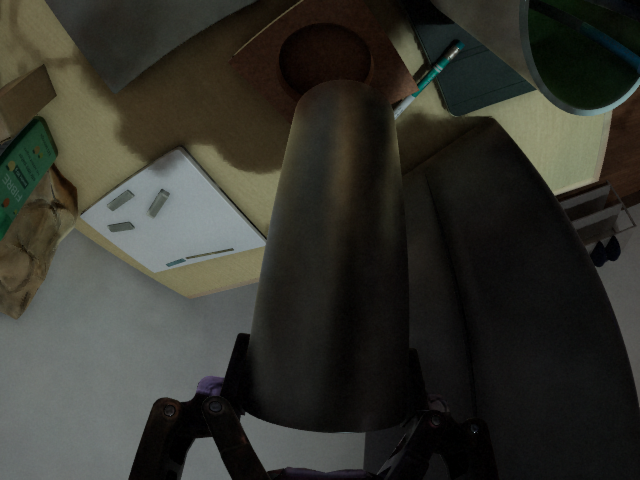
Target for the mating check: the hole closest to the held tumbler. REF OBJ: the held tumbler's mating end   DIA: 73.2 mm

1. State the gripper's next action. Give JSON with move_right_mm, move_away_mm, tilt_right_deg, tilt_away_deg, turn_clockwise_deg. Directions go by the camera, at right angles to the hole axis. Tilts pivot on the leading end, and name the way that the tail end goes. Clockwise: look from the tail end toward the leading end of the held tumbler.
{"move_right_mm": -14.1, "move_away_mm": -28.6, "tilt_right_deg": 4, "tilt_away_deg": -13, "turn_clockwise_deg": 0}
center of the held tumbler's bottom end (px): [344, 117]
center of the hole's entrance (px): [324, 68]
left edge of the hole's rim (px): [275, 71]
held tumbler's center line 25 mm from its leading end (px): [343, 142]
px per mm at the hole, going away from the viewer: 1.2
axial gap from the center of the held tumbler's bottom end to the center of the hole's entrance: 30.8 mm
